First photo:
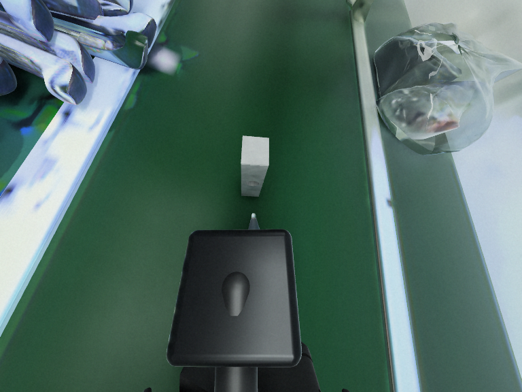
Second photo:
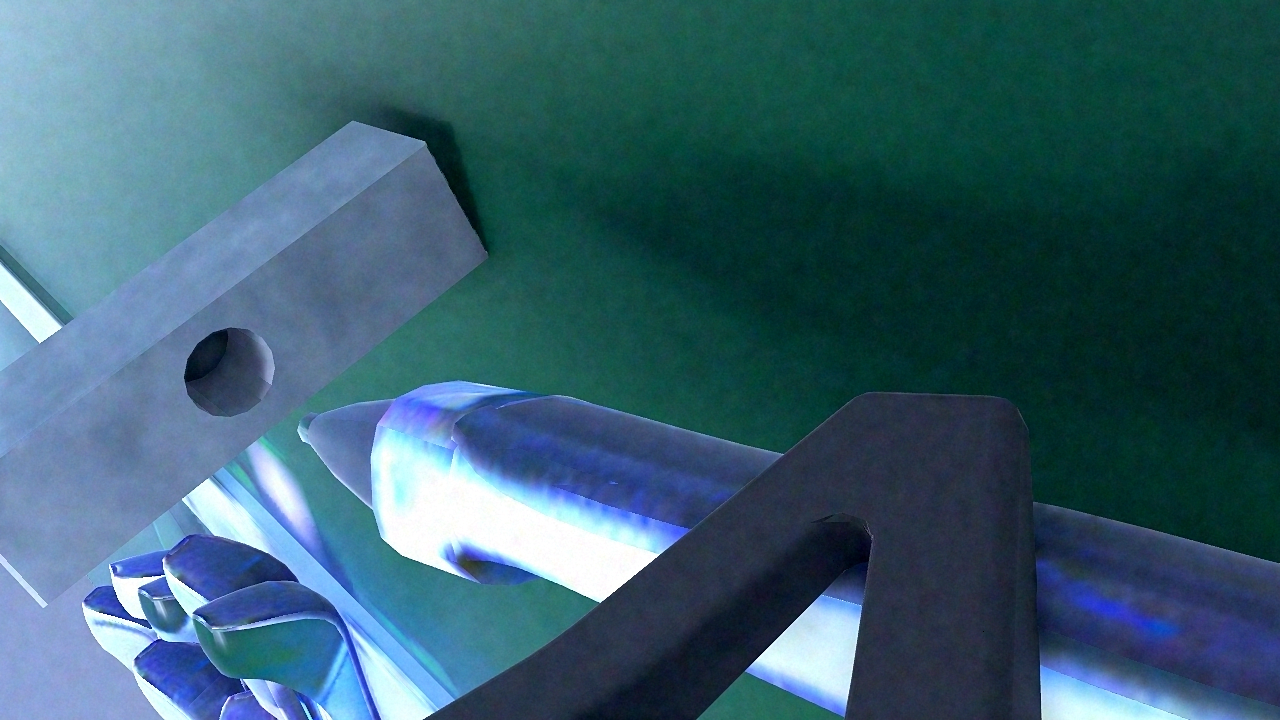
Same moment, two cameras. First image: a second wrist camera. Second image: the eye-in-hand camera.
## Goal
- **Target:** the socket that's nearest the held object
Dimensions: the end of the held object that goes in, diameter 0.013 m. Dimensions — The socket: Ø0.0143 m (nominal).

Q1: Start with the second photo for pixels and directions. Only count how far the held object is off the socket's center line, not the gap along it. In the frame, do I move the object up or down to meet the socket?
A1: down
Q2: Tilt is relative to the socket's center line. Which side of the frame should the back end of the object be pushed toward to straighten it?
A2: Left
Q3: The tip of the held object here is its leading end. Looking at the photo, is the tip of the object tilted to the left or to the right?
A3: To the left.
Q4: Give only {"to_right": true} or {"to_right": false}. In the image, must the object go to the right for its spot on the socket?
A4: {"to_right": true}
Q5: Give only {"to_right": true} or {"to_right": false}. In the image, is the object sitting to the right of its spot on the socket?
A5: {"to_right": false}
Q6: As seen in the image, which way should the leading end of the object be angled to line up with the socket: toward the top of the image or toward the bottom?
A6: top
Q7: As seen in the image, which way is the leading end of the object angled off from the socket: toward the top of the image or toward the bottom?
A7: bottom
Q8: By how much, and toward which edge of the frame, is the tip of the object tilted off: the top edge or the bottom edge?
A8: 6.8° toward the bottom edge
